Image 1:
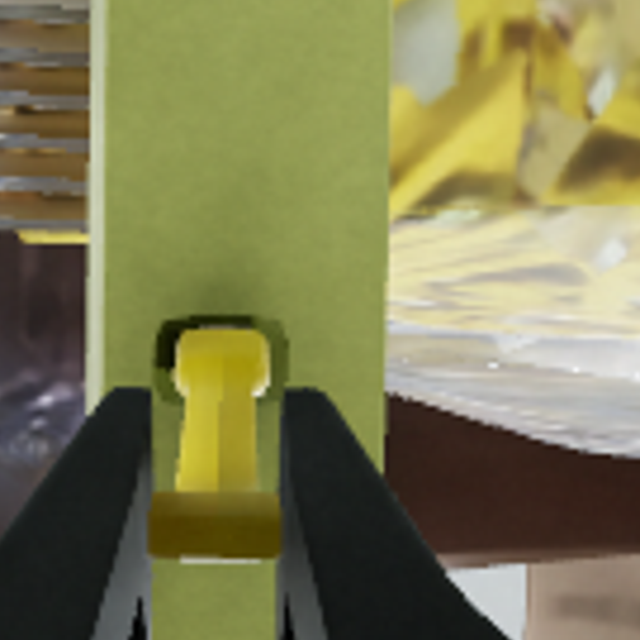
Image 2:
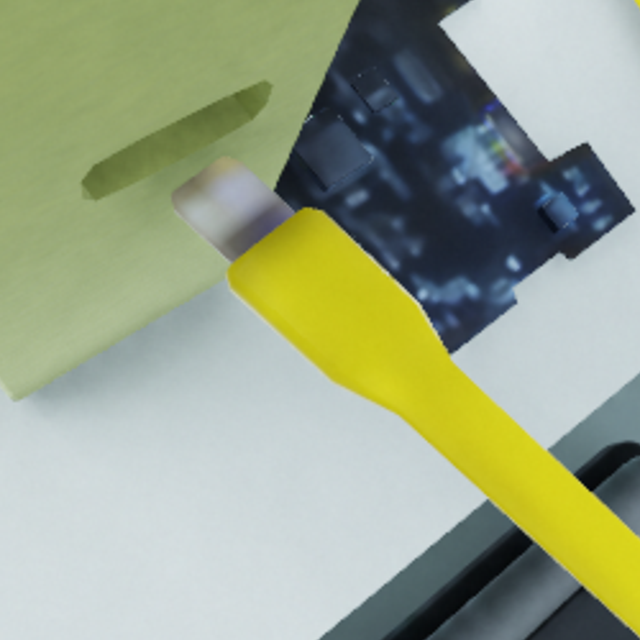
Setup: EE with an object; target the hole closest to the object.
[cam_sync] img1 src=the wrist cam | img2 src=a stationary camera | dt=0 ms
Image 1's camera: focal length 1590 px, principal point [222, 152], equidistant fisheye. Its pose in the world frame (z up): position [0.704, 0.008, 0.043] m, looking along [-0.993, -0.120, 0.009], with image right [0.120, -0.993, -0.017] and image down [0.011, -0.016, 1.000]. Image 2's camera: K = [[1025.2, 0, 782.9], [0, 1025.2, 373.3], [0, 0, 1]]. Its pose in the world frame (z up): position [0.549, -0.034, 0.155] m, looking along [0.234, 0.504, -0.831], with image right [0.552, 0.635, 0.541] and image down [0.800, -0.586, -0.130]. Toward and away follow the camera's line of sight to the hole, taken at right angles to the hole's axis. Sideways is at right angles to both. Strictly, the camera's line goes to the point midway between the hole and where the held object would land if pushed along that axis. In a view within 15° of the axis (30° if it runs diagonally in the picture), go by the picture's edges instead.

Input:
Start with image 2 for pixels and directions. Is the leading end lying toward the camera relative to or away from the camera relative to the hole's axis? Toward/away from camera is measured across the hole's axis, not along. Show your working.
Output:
Leading end at [198, 176], hole at [180, 140]
Gap along the axis ≈ 2.1 mm
Pushed straight in, it lands at [179, 153]
Its miss has a component of 11.0 px away from the camera
Scale that way ≈ 3.29 px/mm
Offset = 11.0 / 3.29 = 3.3 mm
Answer: Away

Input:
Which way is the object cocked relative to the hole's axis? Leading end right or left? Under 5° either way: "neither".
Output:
Left
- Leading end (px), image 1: [223, 333]
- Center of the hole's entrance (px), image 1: [221, 361]
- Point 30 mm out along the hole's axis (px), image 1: [259, 406]
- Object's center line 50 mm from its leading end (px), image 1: [218, 468]
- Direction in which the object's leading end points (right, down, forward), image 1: [0.01, -0.11, 0.99]
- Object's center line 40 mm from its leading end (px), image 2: [563, 516]
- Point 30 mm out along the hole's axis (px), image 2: [430, 449]
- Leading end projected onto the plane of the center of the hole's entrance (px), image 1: [220, 331]

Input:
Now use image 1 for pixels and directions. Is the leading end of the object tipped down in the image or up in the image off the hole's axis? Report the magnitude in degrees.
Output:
Up, 5°
